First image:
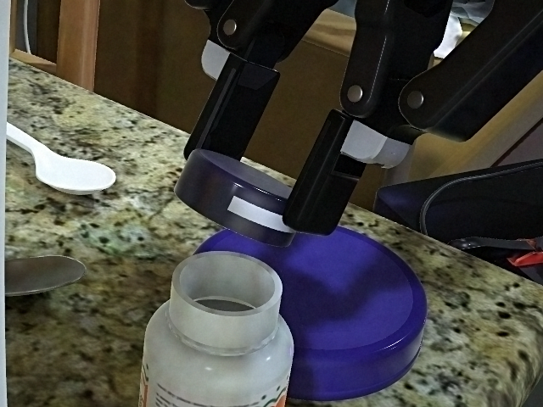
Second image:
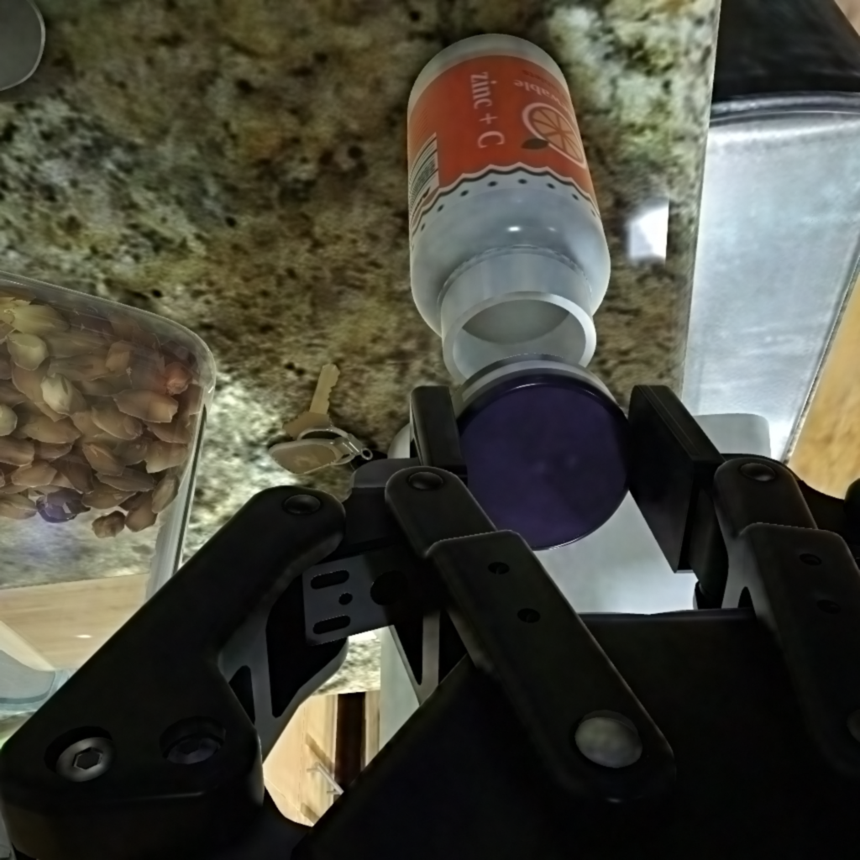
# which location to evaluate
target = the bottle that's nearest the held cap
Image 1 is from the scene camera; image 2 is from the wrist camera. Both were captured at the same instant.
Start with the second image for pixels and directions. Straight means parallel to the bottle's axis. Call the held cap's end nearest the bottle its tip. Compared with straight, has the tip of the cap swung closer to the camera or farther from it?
farther

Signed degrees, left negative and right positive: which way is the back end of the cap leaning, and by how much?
+5.5°

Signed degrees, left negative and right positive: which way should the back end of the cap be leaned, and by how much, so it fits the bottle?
-5.5°

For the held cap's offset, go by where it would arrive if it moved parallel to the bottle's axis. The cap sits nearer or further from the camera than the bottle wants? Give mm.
Further, 1.9 mm.
